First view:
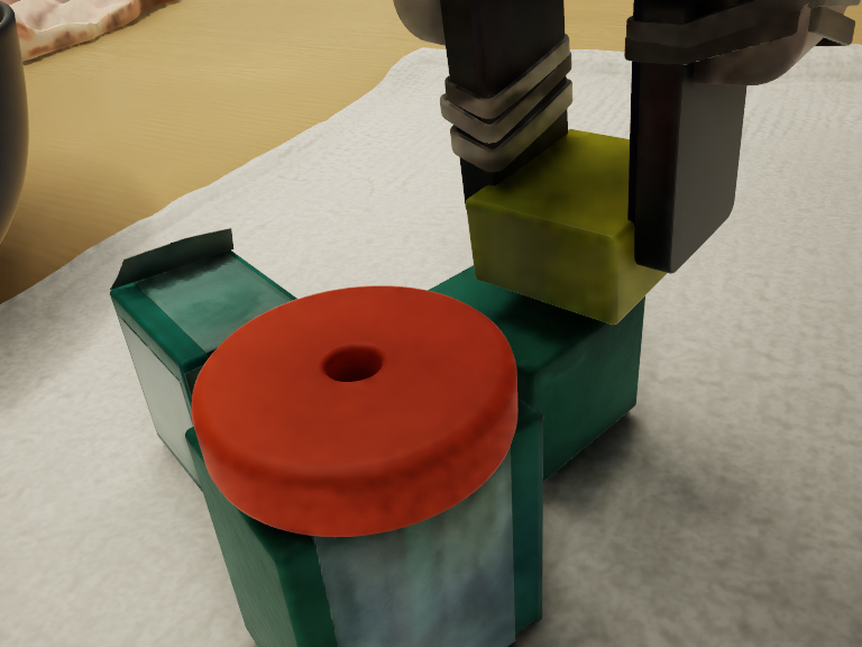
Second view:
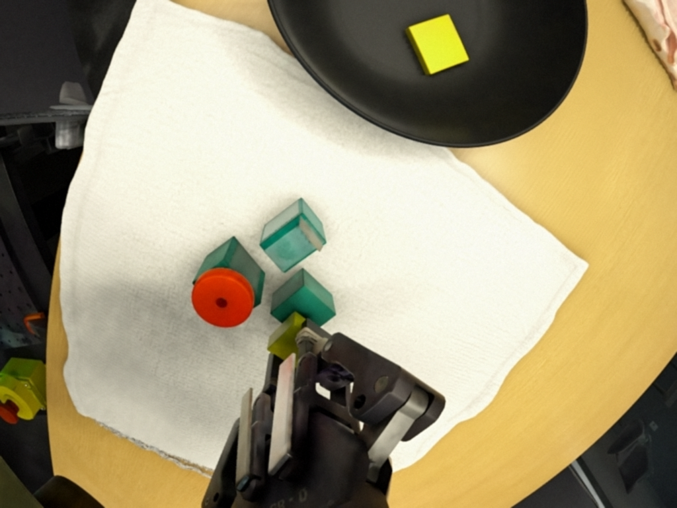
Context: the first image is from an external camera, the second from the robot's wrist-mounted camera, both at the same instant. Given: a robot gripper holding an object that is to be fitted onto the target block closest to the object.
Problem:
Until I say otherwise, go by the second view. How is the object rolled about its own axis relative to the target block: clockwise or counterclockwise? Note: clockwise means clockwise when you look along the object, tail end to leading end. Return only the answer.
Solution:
Counterclockwise

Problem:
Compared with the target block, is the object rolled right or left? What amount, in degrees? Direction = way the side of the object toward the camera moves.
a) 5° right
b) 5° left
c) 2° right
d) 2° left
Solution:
b

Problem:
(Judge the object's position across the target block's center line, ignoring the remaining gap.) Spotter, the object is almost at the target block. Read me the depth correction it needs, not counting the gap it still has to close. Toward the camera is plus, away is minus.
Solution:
+11 mm

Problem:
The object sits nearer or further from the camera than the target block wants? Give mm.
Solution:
Further, 11 mm.

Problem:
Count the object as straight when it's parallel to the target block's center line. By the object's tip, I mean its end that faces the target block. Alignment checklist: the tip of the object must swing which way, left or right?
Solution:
left

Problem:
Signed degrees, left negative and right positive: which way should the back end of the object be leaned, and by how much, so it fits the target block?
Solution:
+3°

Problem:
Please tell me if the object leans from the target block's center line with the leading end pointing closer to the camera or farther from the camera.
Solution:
Farther
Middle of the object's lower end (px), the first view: [591, 258]
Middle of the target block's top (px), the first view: [521, 298]
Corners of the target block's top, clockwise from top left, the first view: [395, 305], [514, 240], [649, 290], [530, 374]
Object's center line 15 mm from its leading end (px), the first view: [588, 175]
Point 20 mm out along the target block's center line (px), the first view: [520, 192]
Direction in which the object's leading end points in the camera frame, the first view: [0.14, 0.80, 0.58]
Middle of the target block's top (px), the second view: [303, 314]
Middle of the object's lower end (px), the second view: [299, 336]
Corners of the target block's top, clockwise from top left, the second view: [269, 314], [303, 285], [337, 315], [303, 341]
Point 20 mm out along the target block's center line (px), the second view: [304, 333]
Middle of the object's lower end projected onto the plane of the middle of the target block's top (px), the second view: [298, 328]
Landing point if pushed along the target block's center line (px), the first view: [589, 303]

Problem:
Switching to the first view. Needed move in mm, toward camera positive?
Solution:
-1 mm
